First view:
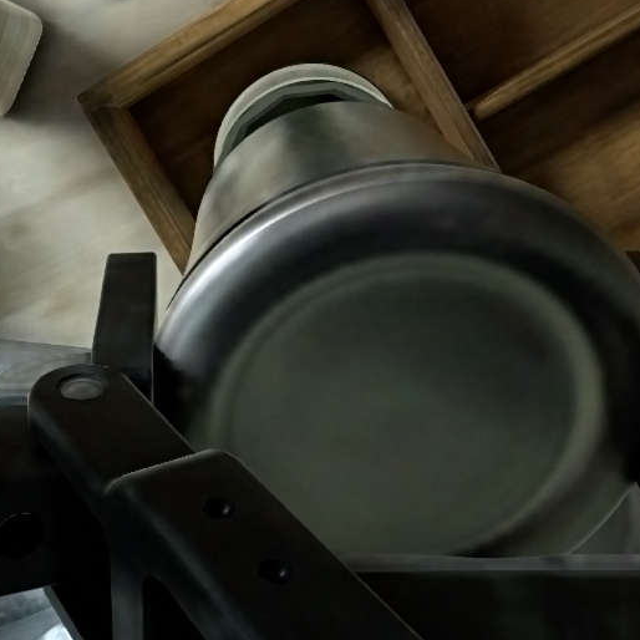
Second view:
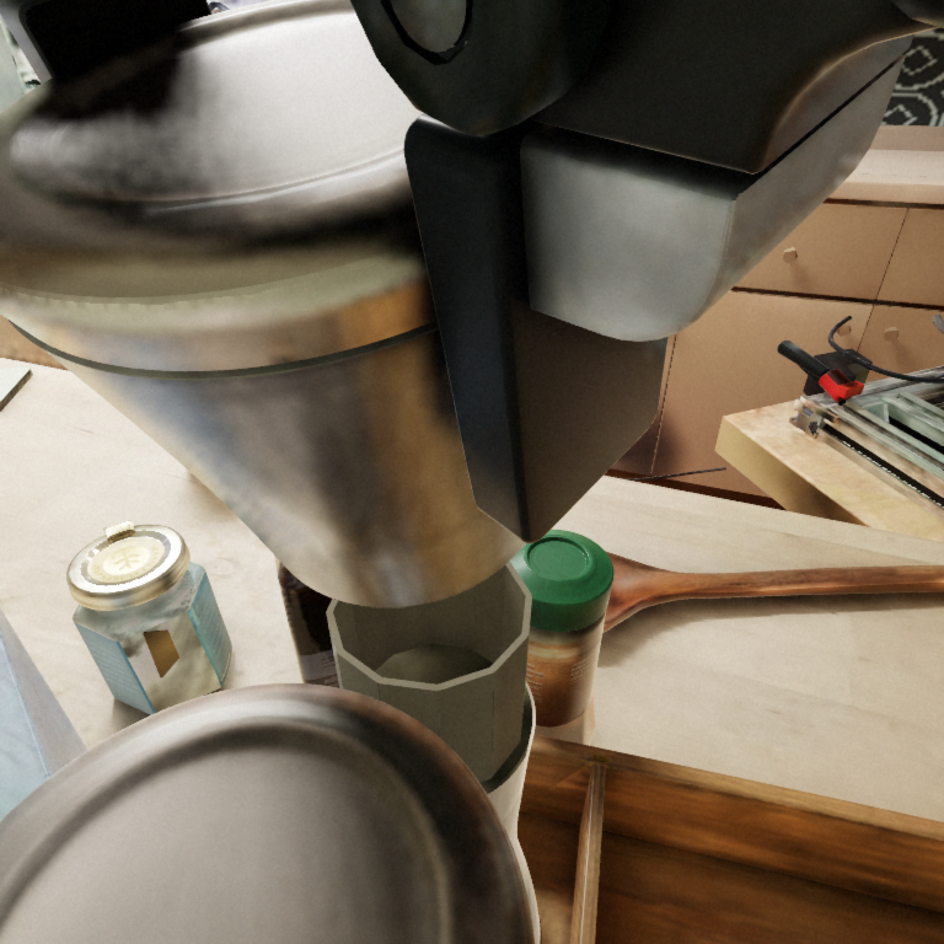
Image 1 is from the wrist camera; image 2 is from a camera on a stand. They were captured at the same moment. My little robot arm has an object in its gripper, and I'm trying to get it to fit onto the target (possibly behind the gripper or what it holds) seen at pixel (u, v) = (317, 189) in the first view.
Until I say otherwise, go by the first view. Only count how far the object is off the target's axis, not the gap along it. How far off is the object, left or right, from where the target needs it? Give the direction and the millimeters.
2.7 mm right
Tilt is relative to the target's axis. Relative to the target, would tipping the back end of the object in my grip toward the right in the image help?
No
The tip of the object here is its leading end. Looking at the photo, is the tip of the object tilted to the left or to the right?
To the left.
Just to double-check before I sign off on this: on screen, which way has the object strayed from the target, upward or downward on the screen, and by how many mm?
Downward, 6.2 mm
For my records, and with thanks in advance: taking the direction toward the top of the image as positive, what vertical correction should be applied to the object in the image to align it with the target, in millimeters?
+6.2 mm
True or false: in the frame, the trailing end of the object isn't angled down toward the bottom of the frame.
False
